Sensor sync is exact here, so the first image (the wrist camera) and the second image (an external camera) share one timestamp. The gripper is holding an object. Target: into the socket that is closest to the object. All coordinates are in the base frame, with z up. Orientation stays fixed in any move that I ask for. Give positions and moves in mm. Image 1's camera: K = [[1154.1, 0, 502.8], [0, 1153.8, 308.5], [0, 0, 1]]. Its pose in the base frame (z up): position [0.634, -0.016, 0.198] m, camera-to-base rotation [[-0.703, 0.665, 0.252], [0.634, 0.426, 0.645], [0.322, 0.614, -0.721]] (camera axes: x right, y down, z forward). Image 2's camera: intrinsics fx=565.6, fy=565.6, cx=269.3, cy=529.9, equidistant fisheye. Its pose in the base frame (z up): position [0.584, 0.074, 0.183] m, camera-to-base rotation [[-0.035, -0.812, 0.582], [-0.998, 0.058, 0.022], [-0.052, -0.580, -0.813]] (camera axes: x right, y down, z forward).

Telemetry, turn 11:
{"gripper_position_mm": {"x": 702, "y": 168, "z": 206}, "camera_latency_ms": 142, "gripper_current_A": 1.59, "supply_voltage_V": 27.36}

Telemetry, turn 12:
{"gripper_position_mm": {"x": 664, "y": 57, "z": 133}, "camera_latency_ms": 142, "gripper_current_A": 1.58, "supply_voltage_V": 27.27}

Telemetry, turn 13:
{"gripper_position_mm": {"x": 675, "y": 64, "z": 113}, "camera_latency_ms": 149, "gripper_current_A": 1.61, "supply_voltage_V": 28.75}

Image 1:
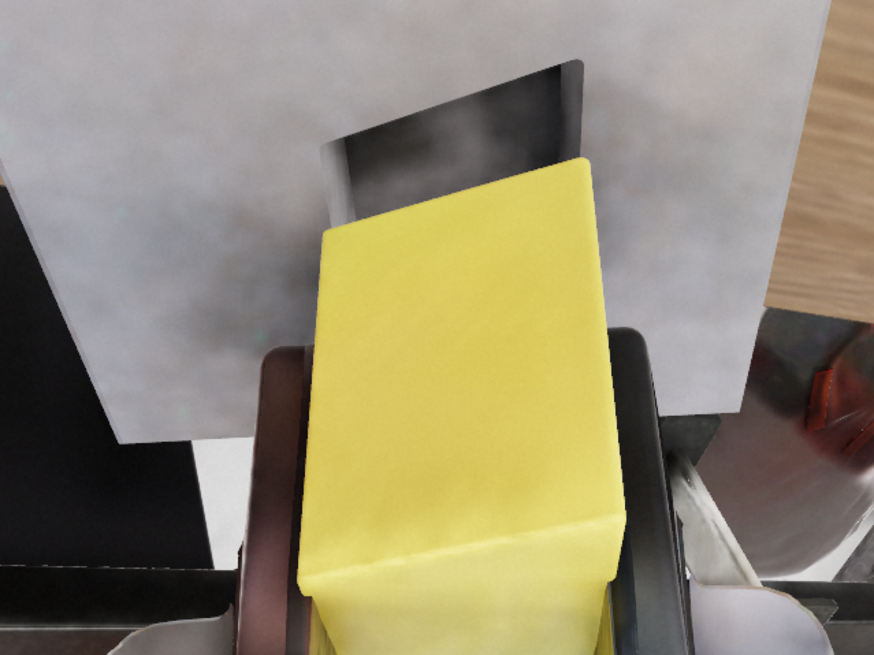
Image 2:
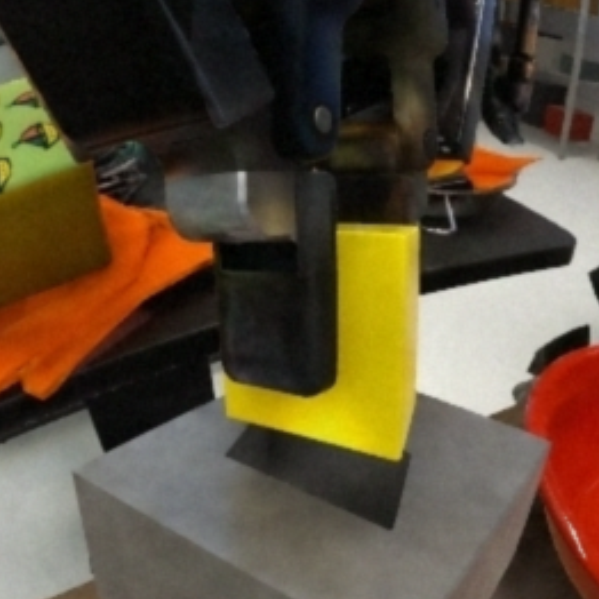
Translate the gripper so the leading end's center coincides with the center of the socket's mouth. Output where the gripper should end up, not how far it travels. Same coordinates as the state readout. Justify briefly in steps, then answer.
Now at {"x": 675, "y": 64, "z": 113}
Move by {"x": -3, "y": 1, "z": -10}
x: 675 - 3 = 672
y: 64 + 1 = 65
z: 113 - 10 = 103
Answer: {"x": 672, "y": 65, "z": 103}
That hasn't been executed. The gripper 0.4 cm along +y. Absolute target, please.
{"x": 675, "y": 68, "z": 113}
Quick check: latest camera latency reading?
149 ms
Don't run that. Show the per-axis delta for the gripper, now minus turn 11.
{"x": -27, "y": -104, "z": -93}
